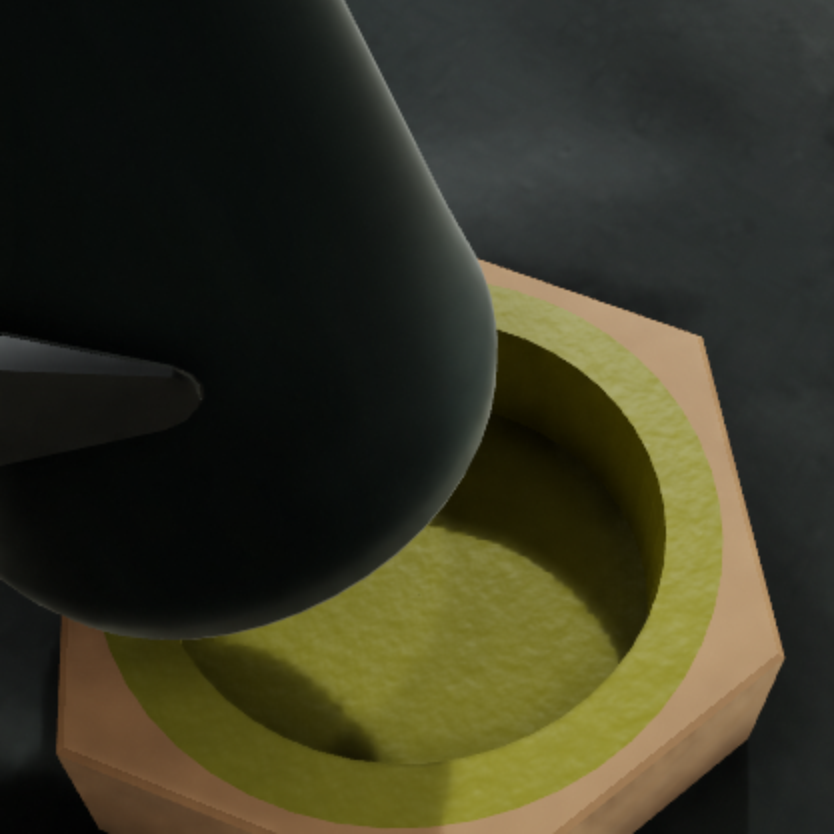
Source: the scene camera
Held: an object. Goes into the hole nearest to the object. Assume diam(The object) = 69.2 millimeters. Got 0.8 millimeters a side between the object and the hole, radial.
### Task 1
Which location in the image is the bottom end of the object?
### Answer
[250, 422]
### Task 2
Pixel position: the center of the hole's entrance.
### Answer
[417, 519]
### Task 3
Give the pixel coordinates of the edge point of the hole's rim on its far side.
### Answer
[388, 319]
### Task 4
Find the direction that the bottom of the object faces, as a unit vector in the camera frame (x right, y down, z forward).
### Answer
[0.16, 0.64, 0.75]
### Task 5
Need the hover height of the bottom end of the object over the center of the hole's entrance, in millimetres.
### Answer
20.9
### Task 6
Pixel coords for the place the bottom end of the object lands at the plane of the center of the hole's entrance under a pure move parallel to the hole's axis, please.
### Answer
[265, 502]
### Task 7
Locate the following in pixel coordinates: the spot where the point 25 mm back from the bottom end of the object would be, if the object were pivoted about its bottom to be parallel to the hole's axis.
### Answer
[227, 304]
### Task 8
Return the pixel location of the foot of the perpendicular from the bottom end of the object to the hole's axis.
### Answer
[414, 440]
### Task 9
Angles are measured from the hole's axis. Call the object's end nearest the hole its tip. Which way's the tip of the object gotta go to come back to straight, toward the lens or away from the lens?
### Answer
Away
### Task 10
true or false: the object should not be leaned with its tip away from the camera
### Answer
false
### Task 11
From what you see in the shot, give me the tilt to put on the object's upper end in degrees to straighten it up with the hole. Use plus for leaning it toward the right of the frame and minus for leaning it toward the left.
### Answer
14°
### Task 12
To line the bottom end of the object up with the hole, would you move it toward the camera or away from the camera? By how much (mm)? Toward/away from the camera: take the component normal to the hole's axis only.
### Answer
5.7 mm toward
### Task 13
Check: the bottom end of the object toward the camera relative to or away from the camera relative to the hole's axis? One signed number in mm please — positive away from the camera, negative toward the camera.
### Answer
+5.7
